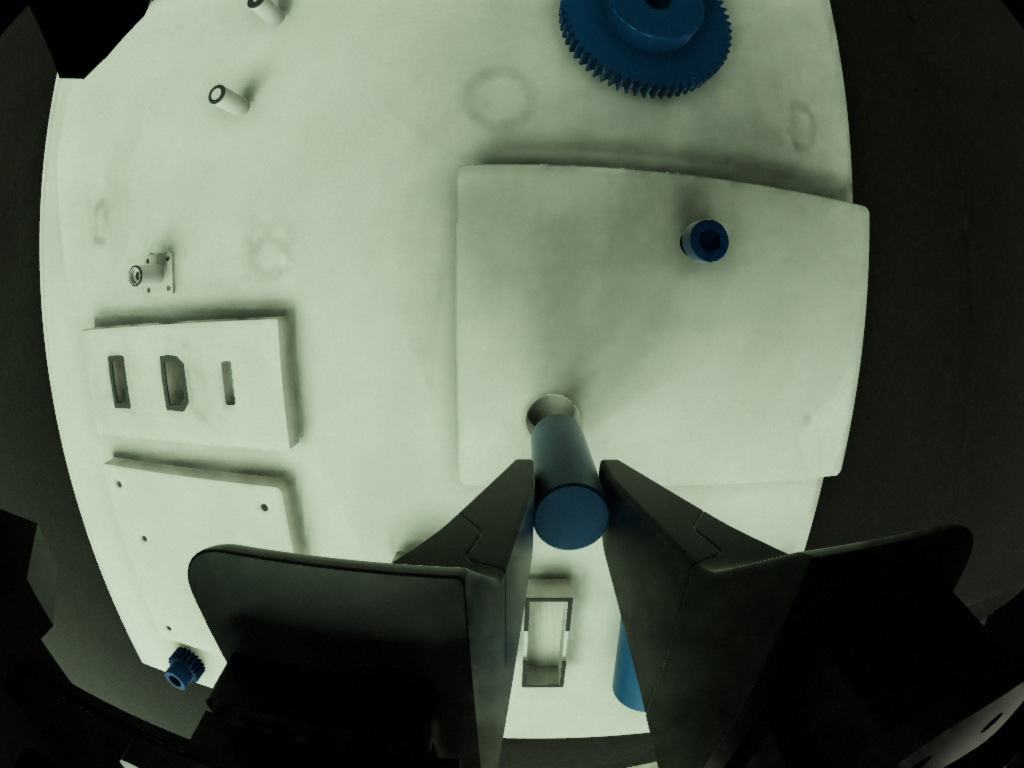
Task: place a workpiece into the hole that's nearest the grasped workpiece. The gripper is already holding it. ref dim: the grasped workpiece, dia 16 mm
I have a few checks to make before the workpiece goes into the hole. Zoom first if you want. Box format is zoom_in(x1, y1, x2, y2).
zoom_in(470, 340, 670, 540)
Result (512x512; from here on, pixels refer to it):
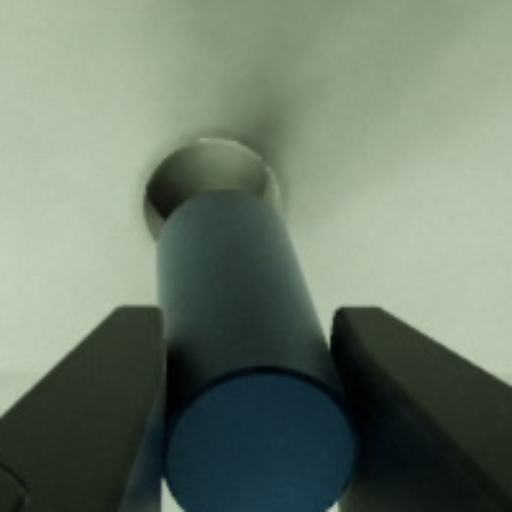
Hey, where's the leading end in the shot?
(223, 253)
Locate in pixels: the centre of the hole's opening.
(212, 205)
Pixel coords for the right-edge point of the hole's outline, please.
(278, 191)
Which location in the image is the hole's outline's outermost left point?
(145, 218)
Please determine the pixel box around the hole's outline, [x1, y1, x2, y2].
[144, 139, 279, 268]
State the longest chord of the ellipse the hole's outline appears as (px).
135 px
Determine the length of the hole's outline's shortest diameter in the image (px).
128 px
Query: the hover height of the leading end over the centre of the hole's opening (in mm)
13 mm
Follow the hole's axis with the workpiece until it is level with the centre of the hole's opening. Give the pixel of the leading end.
(216, 218)
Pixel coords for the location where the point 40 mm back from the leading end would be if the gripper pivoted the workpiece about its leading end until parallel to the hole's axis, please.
(254, 407)
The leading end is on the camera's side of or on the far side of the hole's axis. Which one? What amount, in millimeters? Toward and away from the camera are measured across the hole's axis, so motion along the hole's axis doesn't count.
far side, 2 mm
